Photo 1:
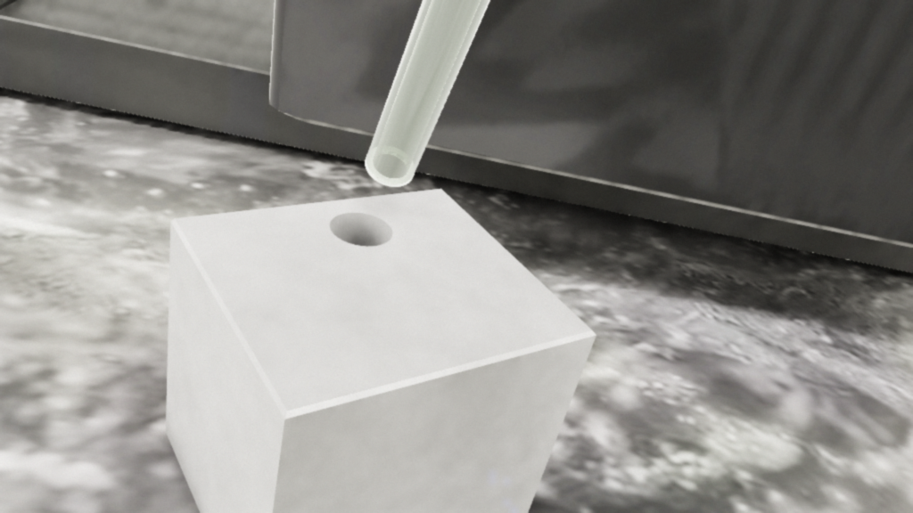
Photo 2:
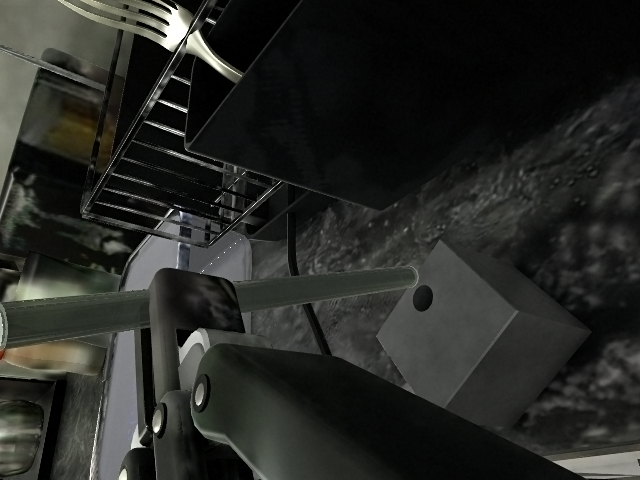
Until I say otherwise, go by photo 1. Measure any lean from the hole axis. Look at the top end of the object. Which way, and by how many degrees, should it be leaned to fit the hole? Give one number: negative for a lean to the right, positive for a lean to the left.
+8°
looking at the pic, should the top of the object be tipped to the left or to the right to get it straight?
left
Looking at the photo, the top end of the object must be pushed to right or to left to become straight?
left
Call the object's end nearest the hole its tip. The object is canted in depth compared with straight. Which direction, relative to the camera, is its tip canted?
Away from the camera
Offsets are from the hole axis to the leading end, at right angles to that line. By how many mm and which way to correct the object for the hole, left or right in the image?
3 mm left
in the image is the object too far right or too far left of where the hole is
too far right
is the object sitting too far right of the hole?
yes
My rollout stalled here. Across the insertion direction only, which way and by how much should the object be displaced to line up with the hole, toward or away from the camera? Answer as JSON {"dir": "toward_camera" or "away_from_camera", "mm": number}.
{"dir": "toward_camera", "mm": 7}
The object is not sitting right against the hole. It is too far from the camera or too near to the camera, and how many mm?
Too far from the camera, by 7 mm.
